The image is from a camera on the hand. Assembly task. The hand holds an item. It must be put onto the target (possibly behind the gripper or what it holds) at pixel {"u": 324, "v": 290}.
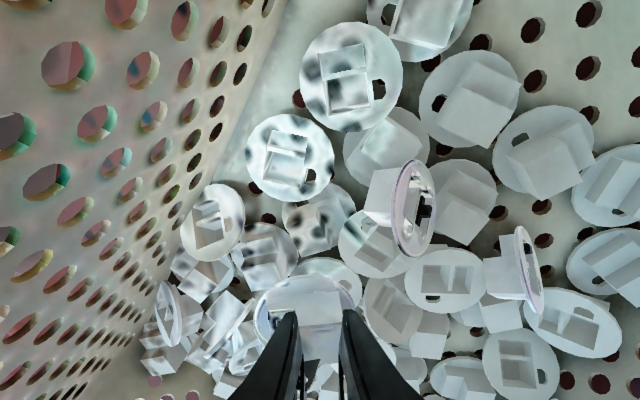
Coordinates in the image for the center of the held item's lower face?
(305, 312)
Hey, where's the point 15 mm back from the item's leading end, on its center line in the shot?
(308, 349)
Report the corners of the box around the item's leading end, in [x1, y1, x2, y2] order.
[255, 271, 353, 347]
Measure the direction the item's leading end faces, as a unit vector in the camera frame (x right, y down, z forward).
[-0.10, -0.39, 0.91]
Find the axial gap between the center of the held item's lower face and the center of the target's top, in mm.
29 mm
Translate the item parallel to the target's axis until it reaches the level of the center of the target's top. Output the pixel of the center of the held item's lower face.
(315, 261)
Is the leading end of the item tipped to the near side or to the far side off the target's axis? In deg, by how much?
far side, 3°
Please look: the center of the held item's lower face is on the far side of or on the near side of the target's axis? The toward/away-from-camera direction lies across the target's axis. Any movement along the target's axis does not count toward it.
near side
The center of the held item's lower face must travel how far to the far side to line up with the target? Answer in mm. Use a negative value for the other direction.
15
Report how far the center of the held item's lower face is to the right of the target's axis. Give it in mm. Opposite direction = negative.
-6
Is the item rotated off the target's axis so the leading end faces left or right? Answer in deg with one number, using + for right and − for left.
-12
